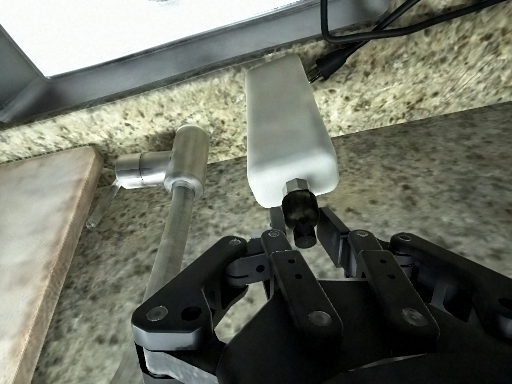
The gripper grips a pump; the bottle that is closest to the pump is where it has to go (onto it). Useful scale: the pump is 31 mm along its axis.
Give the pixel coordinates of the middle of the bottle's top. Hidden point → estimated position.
(297, 197)

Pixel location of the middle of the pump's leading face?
(298, 202)

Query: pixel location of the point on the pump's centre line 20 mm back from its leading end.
(303, 227)

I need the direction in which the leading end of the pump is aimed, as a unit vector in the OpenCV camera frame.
[-0.02, -0.76, 0.65]

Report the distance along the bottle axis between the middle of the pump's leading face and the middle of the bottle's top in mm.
7 mm

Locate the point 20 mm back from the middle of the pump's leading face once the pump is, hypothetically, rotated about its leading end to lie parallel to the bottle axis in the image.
(303, 227)

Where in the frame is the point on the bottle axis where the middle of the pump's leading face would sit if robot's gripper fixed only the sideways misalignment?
(299, 205)

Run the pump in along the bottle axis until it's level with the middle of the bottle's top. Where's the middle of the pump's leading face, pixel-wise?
(297, 194)

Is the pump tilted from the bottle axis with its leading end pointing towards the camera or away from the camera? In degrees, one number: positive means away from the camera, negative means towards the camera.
-1.4

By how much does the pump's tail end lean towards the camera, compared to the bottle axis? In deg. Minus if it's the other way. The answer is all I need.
-1.4

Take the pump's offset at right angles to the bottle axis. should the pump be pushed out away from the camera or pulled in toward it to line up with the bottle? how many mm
pushed out away from the camera, 3 mm

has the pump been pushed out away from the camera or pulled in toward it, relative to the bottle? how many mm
pulled in toward the camera, 3 mm

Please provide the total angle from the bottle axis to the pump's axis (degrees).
1.6
